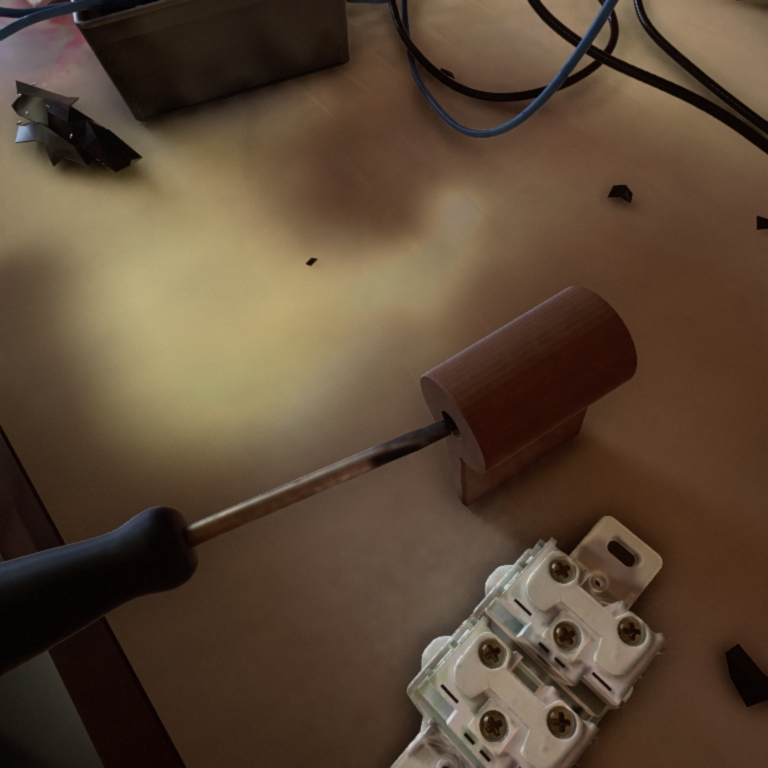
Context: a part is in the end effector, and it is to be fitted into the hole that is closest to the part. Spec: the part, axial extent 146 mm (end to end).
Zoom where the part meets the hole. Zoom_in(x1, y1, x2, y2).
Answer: zoom_in(290, 370, 490, 570)
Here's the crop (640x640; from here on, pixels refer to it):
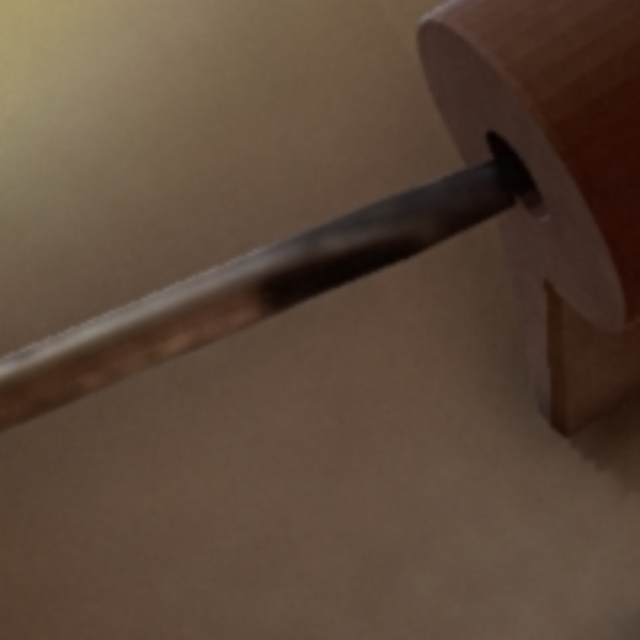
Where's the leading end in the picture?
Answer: [505, 181]
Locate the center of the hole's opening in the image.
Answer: [516, 175]
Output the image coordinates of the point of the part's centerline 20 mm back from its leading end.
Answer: [253, 288]
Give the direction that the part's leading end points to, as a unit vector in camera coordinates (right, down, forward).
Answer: [0.92, -0.37, 0.14]
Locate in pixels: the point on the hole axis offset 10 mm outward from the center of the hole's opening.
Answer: [402, 247]
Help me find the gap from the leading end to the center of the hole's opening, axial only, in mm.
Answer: 1.0
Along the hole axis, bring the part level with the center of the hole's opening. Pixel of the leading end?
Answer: [517, 174]
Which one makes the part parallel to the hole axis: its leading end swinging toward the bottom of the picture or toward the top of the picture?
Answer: up
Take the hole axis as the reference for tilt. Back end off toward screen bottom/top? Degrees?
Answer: Toward screen top, 9°
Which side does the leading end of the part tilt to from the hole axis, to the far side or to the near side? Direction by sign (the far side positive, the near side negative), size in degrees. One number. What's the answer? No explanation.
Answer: 0
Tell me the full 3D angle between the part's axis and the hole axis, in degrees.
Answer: 9
